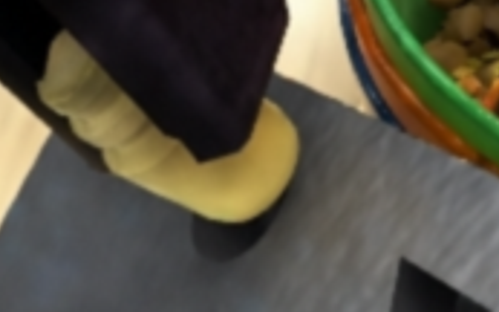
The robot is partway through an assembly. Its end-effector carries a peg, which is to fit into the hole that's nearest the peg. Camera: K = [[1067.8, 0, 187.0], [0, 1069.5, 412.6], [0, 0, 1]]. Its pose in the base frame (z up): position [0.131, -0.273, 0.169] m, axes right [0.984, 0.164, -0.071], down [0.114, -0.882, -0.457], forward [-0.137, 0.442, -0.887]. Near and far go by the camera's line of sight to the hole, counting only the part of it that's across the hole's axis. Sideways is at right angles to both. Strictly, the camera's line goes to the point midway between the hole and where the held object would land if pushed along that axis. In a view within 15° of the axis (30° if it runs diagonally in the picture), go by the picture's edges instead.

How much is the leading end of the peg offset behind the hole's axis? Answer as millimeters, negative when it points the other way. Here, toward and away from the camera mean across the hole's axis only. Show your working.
Leading end at [259, 170], hole at [239, 197]
Gap along the axis ≈ 2.5 mm
Pushed straight in, it lands at [273, 179]
Its miss has a component of 20.3 px toward the viewer
Scale that way ≈ 5.09 px/mm
Offset = 20.3 / 5.09 = 4.0 mm
Answer: -4.0

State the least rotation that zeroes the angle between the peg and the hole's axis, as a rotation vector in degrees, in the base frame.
[-2, 0, -2]

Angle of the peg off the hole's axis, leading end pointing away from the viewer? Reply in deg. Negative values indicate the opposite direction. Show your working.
Leading end at [259, 170]
20 mm back along its center line: [129, 98]
If it were straight, that would be at [130, 90]
The difference has a component of 2.7 px toward the viewer
At about 4.8 px/mm, that's 2.7 / 4.8 = 0.6 mm
Its back end leans asin(0.6 / 20) = 2° that way, so its leading end points away from the viewer
Answer: +2

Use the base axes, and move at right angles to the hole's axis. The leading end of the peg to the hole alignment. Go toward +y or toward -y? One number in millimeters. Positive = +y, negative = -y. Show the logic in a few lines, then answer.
Move toward the bottom of the picture ≈ 3.8 mm, along [-0.43, -0.73, -0.53]
Move away from the viewer ≈ 4.0 mm, along [-0.62, 0.67, -0.41]
y: 3.8 × -0.73 + 4.0 × 0.67 = -0.1 mm
Answer: -0.1

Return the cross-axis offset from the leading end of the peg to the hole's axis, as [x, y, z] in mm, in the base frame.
[-4.1, -0.1, -3.6]

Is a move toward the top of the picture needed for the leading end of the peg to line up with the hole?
No

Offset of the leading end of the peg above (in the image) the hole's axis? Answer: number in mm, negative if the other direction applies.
+3.8

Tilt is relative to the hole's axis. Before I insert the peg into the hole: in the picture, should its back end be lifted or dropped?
Lifted

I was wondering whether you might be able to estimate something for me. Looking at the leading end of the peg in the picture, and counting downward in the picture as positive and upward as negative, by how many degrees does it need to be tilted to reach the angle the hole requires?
+2°

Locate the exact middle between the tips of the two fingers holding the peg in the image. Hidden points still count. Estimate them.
[203, 93]

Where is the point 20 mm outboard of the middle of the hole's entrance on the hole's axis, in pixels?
[114, 123]

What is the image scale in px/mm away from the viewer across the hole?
5.0

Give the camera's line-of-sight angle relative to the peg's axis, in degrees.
51 degrees

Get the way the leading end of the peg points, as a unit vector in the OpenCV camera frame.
[0.72, 0.23, 0.65]

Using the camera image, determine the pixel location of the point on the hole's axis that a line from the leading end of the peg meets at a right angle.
[225, 188]
